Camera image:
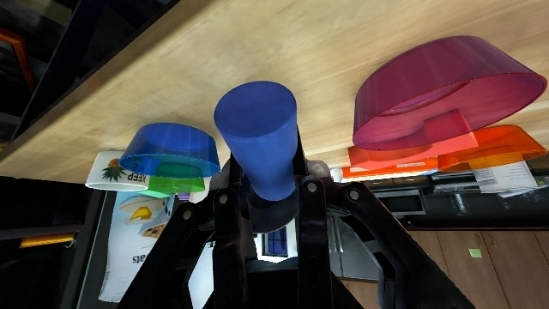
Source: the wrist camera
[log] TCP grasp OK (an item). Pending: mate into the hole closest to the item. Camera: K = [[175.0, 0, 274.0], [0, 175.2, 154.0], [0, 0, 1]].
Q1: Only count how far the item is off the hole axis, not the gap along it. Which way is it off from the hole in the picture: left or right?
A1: Right
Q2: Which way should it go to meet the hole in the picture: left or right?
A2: Left
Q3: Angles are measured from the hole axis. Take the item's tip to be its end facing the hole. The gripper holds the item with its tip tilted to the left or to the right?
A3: The tip is tilted to the right.
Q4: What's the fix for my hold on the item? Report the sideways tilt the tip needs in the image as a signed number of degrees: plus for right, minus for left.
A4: -4°
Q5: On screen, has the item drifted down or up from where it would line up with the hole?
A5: Up
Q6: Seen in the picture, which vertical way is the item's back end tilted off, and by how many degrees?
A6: Up, 13°
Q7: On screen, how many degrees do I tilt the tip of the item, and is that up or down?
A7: 13°, up
